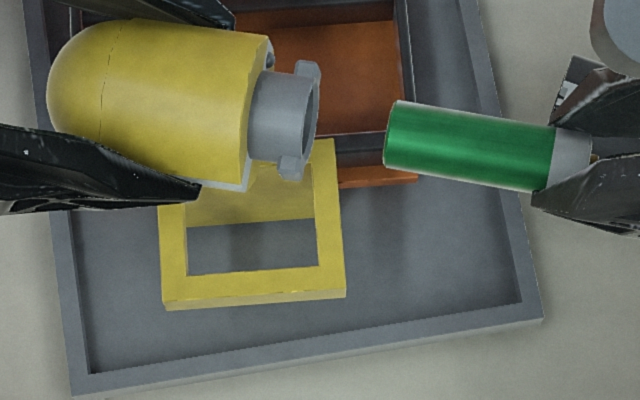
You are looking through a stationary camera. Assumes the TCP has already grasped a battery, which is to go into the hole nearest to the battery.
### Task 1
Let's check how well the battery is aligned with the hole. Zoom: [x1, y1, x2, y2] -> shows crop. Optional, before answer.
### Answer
[230, 0, 590, 360]
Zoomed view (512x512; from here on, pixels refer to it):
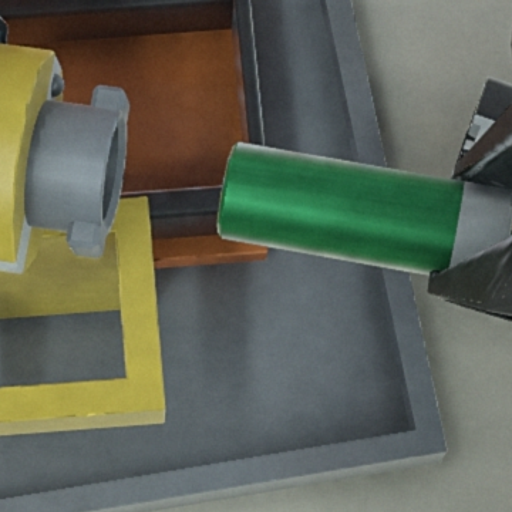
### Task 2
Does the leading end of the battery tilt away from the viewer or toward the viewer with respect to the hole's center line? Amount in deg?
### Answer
toward, 1.3°
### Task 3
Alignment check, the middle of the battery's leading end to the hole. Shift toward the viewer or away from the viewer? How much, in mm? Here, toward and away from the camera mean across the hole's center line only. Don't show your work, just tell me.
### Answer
toward, 1.9 mm
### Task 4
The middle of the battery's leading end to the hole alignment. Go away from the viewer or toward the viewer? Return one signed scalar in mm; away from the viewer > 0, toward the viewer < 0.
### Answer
-1.9
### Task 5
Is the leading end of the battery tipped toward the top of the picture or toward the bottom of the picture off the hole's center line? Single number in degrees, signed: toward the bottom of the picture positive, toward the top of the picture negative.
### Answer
-1.8
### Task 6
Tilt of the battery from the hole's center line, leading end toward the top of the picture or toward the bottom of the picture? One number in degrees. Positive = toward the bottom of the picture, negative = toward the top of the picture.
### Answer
-1.8
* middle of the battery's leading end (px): (225, 189)
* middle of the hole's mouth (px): (114, 174)
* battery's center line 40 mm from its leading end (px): (481, 234)
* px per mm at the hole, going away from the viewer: 1.0
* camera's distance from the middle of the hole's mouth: 36.0 cm
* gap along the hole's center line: 17.3 mm
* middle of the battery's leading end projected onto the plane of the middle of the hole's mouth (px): (116, 173)
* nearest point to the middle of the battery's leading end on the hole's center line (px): (223, 190)
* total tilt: 2.2°
